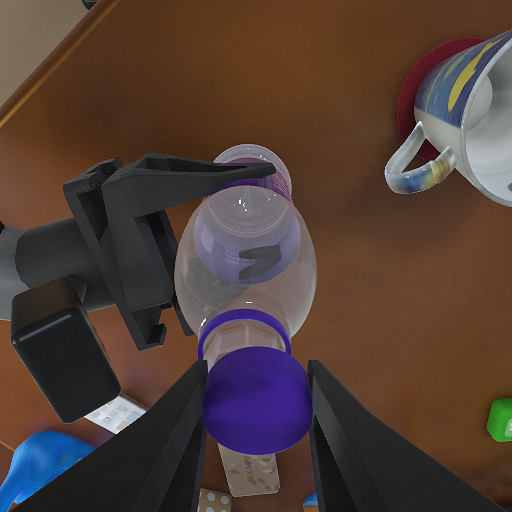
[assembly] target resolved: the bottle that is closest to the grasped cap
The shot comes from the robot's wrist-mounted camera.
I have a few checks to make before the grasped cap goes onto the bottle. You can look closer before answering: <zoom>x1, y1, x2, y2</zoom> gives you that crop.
<zoom>170, 280, 370, 480</zoom>
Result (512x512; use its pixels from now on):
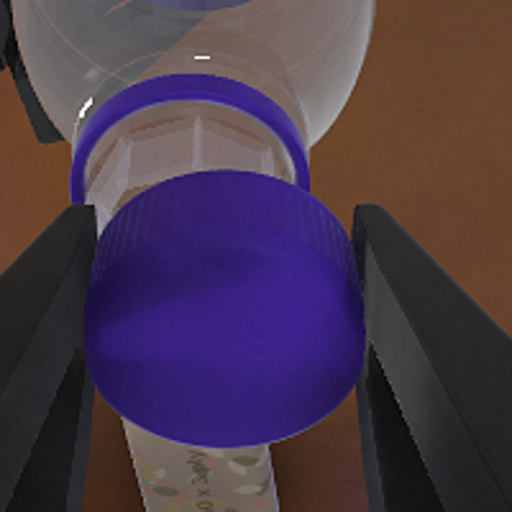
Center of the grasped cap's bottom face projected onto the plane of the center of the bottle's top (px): (224,268)
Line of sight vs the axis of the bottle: 43°
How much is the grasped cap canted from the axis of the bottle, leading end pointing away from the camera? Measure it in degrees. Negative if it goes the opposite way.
1
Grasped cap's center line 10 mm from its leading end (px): (224,345)
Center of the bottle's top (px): (189,250)
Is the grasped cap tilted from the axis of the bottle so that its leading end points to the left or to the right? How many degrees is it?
Right, 1°
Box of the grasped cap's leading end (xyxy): [92, 168, 355, 369]
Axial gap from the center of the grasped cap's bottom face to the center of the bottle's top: 0.9 mm
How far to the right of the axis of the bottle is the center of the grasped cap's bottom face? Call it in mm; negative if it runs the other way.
3.9
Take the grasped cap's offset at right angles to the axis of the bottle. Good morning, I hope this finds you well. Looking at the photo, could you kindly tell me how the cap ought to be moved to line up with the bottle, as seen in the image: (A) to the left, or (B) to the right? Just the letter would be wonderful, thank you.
A
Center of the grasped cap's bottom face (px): (224,274)
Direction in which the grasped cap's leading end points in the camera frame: [0.00, -0.42, 0.91]
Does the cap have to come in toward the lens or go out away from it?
in
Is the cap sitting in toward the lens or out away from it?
out
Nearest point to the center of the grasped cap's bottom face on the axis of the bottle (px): (189,255)
